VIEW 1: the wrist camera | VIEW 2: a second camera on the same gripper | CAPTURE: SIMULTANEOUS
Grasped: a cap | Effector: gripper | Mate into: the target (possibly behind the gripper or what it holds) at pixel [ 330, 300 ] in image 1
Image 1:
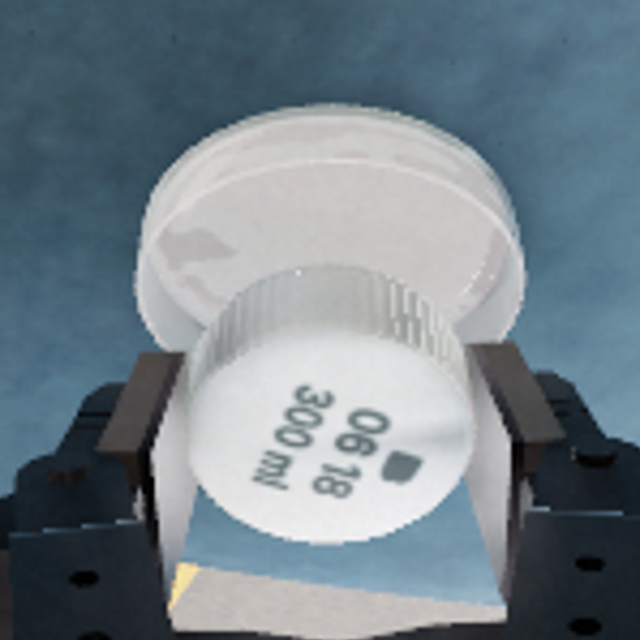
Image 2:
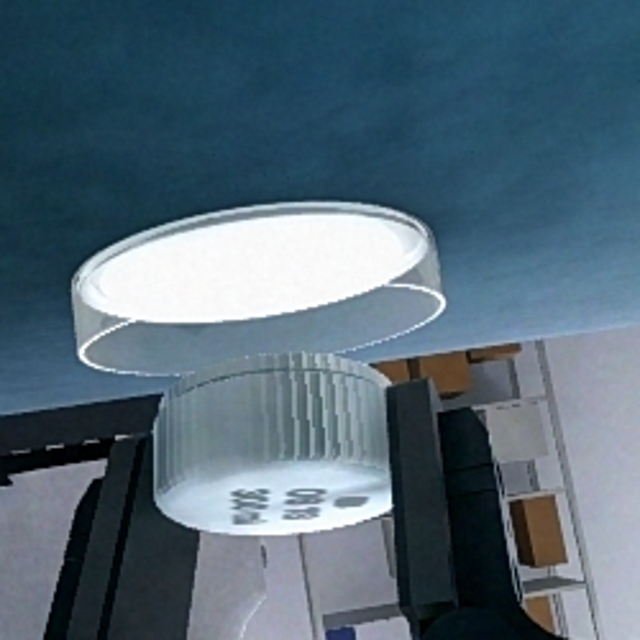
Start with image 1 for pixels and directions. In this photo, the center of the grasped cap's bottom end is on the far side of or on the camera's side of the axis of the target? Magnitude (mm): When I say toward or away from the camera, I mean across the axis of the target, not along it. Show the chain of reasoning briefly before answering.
Image 1: leading end at [327, 371], target at [330, 300]
Image 2: leading end at [278, 403], target at [265, 336]
Let g be the gap along the axis, d the offset away from image 1's camera, and s the offset to the right in image 1
s ≈ -0.6 mm
In image 1 it looks 10.7 mm out along the axis: 0.78 g + 0.63 d = 10.7
In image 2 it looks 11.5 mm out along the axis: 0.98 g + 0.19 d - 0.06 s = 11.5
Solving: g = 11.1 mm, d = 3.3 mm
=> 3.3 mm to the far side
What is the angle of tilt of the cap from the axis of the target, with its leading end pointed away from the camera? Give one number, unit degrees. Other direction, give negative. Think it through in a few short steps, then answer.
If it were straight, the cap would be seen about 55° from end-on
It's seen about 38° from end-on
Its tail end leans 55 - 38 = 17° towards the camera, so its leading end points away from the camera
=> +17
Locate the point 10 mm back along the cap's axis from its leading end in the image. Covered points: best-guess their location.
[329, 414]
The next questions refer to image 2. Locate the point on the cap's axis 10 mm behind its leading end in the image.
[282, 460]
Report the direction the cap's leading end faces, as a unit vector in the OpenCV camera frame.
[-0.07, -0.90, 0.44]
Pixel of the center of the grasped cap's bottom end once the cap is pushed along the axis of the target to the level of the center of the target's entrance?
[269, 340]
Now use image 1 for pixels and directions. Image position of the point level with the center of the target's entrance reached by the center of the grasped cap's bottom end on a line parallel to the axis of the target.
[327, 314]
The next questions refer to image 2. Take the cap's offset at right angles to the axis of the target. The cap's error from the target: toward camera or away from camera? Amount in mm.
Away from camera, 3.4 mm.
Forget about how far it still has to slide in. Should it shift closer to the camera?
Yes
